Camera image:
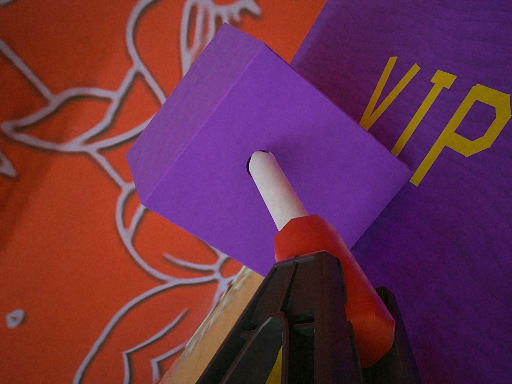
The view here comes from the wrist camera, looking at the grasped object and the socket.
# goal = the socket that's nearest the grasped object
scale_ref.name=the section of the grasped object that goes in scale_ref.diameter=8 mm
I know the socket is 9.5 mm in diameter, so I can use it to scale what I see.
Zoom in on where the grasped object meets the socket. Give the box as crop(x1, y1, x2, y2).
crop(210, 90, 320, 200)
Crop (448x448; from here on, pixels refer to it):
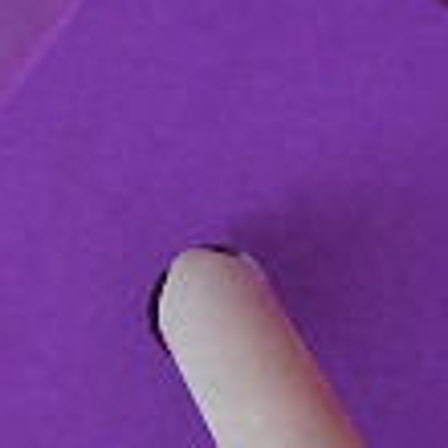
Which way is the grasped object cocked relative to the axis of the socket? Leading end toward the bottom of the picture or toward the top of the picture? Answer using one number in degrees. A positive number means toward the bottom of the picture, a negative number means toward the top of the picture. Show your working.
Leading end at (194, 270)
20 mm back along its center line: (267, 406)
If it were straight, that would be at (289, 374)
The difference has a component of 29.6 px toward the bottom of the picture
At about 14.35 px/mm, that's 29.6 / 14.35 = 2.1 mm
Its back end leans asin(2.1 / 20) = 6° that way, so its leading end points toward the top of the picture
Answer: -6
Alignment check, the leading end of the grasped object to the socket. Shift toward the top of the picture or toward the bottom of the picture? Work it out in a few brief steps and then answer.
Leading end at (194, 270), socket at (208, 305)
Gap along the axis ≈ 5.1 mm
Pushed straight in, it lands at (173, 247)
Its miss has a component of 62.3 px toward the top of the picture
Scale that way ≈ 12.74 px/mm
Offset = 62.3 / 12.74 = 4.9 mm
Answer: Down
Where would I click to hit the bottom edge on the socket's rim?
(208, 364)
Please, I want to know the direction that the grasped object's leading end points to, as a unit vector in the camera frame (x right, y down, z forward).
[-0.23, -0.49, 0.84]
